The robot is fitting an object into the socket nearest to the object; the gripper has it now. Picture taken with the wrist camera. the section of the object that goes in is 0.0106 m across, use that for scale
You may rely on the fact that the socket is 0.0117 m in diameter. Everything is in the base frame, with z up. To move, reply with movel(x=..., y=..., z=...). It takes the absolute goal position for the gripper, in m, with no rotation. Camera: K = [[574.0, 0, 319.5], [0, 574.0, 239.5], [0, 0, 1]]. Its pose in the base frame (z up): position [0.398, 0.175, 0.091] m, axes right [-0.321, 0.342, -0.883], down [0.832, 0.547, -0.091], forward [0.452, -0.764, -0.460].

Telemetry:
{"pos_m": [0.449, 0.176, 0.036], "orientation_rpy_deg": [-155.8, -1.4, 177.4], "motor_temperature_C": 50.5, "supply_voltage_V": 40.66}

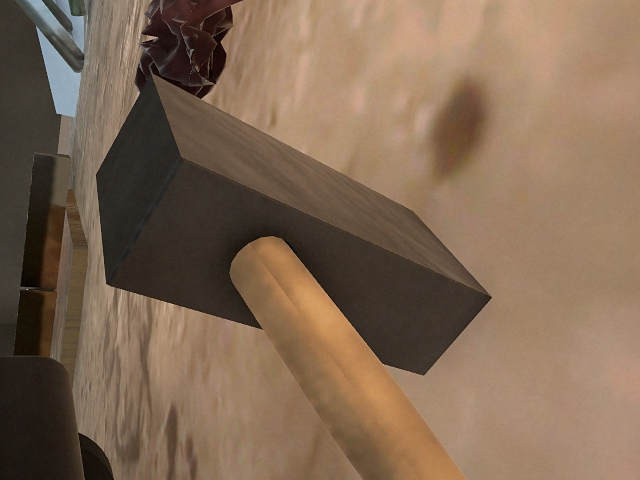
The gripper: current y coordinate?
0.176

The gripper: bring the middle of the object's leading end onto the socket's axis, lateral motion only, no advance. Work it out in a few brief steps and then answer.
Now at [0.449, 0.176, 0.036]
Move by [0.002, 0.000, -0.002]
x: 0.449 + 0.002 = 0.451
y: 0.176 + 0.000 = 0.176
z: 0.036 - 0.002 = 0.034
Answer: movel(x=0.451, y=0.176, z=0.034)
